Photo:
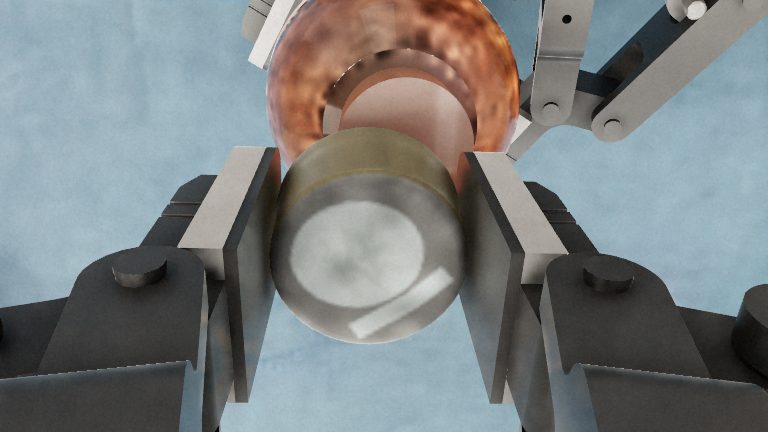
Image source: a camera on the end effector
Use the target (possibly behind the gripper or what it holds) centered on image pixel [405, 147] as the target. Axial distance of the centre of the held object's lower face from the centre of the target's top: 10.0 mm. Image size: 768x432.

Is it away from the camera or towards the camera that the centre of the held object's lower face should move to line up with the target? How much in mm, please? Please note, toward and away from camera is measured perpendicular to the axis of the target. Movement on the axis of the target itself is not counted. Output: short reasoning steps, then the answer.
Leading end at (367, 213), target at (405, 147)
Gap along the axis ≈ 10.0 mm
Pushed straight on, it lands at (367, 196)
Its miss has a component of 42.8 px away from the camera
Scale that way ≈ 5.27 px/mm
Offset = 42.8 / 5.27 = 8.1 mm
Answer: 8.1 mm towards
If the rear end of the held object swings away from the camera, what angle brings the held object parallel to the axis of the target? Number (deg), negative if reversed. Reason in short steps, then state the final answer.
Leading end at (367, 213)
10 mm back along its center line: (369, 240)
If it were straight, that would be at (368, 234)
The difference has a component of 6.5 px away from the camera
At about 5.99 px/mm, that's 6.5 / 5.99 = 1.1 mm
Its rear end leans asin(1.1 / 10) = 6° that way, so its leading end points towards the camera
Answer: -6
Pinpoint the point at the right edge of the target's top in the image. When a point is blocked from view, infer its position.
(474, 137)
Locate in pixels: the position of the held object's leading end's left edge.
(278, 225)
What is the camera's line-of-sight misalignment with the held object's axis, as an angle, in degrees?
25
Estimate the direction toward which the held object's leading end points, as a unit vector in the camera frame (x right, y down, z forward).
[-0.04, -0.43, 0.90]
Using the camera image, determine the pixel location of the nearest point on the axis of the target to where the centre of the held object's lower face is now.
(409, 160)
